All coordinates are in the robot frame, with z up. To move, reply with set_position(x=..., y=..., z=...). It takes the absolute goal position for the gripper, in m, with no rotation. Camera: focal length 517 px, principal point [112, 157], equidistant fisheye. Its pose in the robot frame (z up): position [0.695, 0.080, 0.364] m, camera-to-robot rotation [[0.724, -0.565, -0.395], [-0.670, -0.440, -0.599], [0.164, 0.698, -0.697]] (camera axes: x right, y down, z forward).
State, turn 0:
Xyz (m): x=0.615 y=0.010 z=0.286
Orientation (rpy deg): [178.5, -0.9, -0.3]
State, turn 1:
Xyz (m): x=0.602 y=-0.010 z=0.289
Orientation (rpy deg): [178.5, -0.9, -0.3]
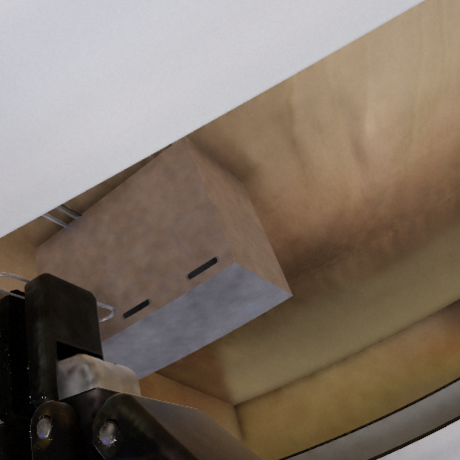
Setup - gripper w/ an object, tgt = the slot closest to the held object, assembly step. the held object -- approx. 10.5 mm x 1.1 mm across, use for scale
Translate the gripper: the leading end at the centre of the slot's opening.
set_position(x=0.606, y=-0.020, z=0.285)

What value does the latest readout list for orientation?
[178.5, -0.9, -0.3]

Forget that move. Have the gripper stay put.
set_position(x=0.602, y=-0.010, z=0.289)

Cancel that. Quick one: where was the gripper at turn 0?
x=0.615 y=0.010 z=0.286
